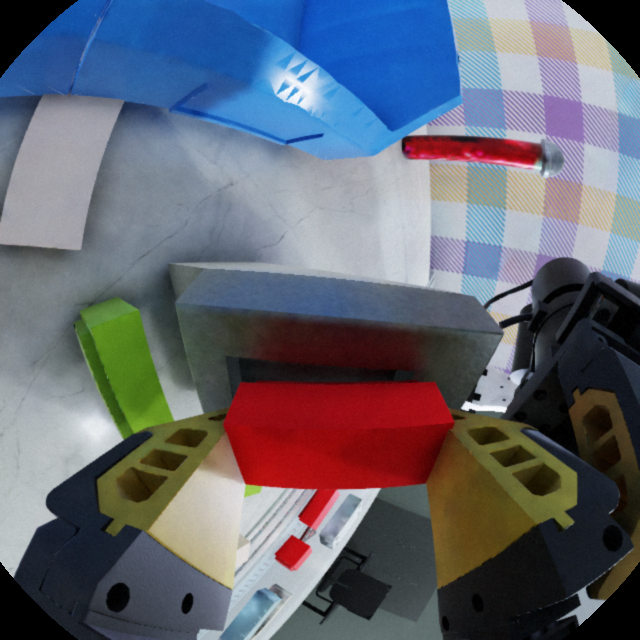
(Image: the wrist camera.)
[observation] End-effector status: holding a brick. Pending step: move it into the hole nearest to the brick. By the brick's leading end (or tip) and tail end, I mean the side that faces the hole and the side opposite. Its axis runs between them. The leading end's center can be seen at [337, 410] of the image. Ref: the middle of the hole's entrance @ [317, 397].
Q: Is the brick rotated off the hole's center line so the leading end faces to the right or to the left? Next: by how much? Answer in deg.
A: Right, 1°
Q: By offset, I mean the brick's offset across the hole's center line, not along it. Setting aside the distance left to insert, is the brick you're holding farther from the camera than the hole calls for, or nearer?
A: Farther
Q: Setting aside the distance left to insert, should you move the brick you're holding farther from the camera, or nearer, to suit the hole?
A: Nearer
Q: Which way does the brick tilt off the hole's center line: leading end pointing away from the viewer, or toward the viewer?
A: Away
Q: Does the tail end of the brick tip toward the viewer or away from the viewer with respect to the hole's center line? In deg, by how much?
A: Toward, 9°
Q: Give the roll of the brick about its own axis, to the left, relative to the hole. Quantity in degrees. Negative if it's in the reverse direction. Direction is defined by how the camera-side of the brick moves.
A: 7
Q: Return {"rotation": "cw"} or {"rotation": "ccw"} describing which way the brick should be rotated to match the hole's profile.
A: {"rotation": "cw"}
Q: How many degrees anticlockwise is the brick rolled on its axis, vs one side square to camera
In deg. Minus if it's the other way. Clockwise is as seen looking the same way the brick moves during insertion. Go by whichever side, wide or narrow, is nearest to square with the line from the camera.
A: -3
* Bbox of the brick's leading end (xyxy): [251, 378, 422, 432]
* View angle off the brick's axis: 43°
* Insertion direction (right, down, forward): [0.01, -0.55, 0.83]
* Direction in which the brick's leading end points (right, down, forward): [0.03, -0.42, 0.91]
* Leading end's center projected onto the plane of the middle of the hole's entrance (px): [337, 401]
